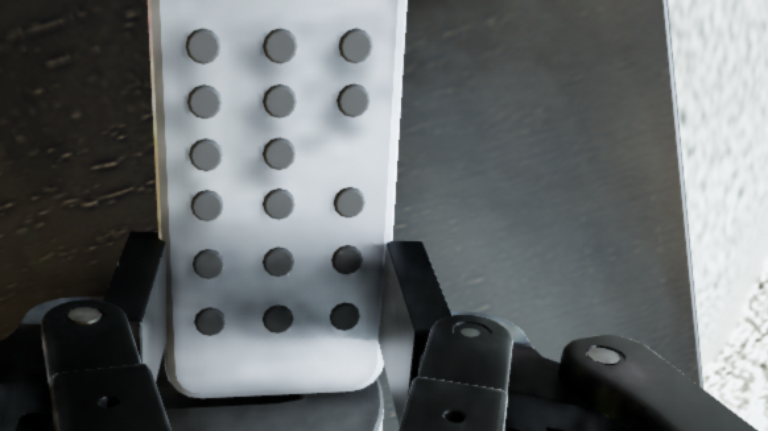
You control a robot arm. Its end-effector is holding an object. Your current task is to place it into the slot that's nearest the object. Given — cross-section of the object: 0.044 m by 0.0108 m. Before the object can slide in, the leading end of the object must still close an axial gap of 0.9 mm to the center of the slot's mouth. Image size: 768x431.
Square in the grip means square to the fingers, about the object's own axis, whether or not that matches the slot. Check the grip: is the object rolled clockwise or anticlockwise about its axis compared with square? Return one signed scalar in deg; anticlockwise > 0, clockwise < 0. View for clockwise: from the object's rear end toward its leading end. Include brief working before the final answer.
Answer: Across its leading end, its midline runs from [180, 390] to [366, 381]
Square in the fingers, that would run from [181, 386] to [367, 385]
So it's rolled about 5° anticlockwise
Answer: 5
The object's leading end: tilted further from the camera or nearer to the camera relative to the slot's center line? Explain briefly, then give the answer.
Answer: Leading end at [274, 386]
50 mm back along its center line: [276, 150]
If it were straight, that would be at [276, 157]
The difference has a component of 7.1 px further from the camera
At about 2.03 px/mm, that's 7.1 / 2.03 = 3.5 mm
Its rear end leans asin(3.5 / 50) = 4° that way, so its leading end points nearer to the camera
Answer: Nearer
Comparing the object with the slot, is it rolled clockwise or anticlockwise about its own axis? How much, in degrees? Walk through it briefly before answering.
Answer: Across its leading end, its midline runs from [180, 390] to [366, 381]
Matched to the slot, that would run from [180, 390] to [367, 382]
So it's rolled about 0°
Answer: 0°
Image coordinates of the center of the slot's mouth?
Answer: [197, 391]
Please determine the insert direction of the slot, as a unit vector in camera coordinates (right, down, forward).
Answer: [-0.03, 0.88, 0.48]
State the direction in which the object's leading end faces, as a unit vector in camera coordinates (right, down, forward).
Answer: [-0.02, 0.91, 0.42]
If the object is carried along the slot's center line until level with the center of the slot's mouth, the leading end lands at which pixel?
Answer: [274, 389]
